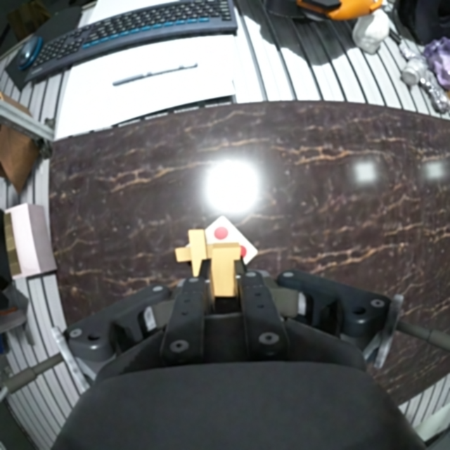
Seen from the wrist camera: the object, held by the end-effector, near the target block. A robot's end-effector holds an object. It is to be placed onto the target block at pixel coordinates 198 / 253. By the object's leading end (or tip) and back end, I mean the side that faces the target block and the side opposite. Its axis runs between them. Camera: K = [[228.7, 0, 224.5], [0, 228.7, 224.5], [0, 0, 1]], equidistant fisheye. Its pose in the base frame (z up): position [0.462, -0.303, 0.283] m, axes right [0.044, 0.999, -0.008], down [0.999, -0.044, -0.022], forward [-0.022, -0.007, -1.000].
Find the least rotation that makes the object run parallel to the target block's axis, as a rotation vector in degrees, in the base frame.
[0, -14, 0]

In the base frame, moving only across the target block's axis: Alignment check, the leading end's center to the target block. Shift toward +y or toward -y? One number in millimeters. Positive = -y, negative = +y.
22.6

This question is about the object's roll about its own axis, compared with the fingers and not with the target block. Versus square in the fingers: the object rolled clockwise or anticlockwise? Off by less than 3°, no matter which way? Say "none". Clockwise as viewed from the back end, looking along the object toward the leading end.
Clockwise

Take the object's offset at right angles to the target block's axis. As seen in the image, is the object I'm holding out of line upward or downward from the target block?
downward

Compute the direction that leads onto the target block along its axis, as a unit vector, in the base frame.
[0.00, 0.00, -1.00]

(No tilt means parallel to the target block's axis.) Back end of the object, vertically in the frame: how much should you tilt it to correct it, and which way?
14°, up

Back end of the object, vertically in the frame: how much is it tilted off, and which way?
14°, down

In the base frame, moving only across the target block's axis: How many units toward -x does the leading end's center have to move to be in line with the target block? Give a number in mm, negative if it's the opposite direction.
5.4

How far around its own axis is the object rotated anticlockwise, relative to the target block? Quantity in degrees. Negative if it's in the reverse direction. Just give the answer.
-10

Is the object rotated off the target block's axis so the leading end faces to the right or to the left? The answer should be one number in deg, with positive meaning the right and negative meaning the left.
0
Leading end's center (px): (224, 264)
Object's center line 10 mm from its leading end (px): (224, 270)
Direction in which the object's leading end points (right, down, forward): [0.00, -0.22, 0.98]
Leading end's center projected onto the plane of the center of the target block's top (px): (225, 259)
